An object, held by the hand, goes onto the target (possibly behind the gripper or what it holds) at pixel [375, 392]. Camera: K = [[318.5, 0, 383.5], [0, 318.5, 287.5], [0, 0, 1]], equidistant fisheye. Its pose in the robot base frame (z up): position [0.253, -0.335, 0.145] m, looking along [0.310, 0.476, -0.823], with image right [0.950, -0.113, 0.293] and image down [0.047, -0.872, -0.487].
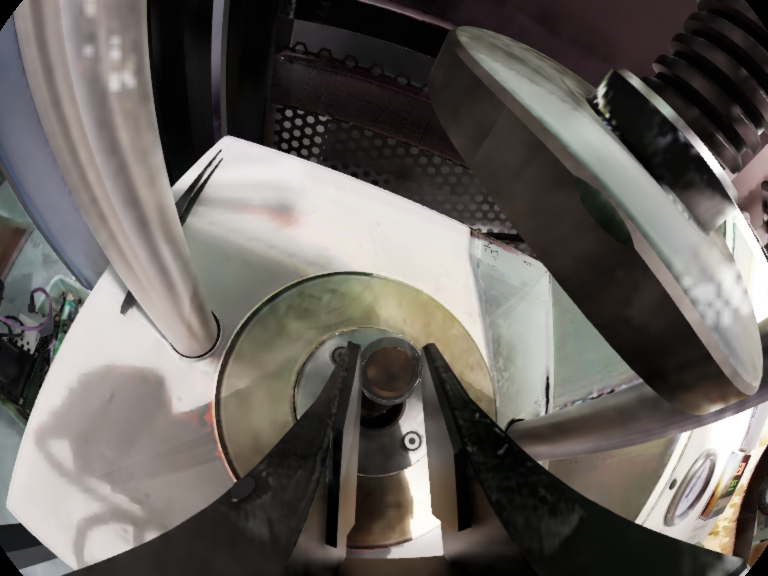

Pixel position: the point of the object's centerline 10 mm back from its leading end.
(389, 371)

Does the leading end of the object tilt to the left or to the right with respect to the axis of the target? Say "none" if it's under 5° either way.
right

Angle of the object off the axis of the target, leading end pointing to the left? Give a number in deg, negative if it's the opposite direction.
-16

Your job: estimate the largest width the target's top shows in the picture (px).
44

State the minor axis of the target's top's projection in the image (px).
41

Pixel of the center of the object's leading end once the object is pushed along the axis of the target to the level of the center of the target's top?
(385, 379)

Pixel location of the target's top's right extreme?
(396, 394)

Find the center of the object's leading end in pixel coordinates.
(388, 376)

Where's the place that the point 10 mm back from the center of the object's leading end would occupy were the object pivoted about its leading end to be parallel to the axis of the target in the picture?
(396, 369)

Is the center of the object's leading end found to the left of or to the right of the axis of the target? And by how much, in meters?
0.0043 m right

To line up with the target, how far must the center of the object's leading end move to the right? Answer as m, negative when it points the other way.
-0.0043

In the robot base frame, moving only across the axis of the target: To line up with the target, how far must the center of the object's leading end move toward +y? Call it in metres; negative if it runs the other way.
-0.0058

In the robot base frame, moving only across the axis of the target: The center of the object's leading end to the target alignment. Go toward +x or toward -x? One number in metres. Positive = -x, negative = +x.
0.0051

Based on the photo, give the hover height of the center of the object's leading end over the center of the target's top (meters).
0.0054

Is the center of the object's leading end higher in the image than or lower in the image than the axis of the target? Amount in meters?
0.0063 m higher

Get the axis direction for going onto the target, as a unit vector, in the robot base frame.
[0.00, 0.00, -1.00]

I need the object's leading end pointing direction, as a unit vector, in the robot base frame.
[0.29, 0.04, -0.96]

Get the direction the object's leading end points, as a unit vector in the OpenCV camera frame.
[-0.01, 0.45, 0.89]

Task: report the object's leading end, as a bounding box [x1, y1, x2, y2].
[359, 347, 418, 405]

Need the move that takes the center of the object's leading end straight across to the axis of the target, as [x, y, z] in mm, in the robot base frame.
[-5.1, -5.8, 0.0]
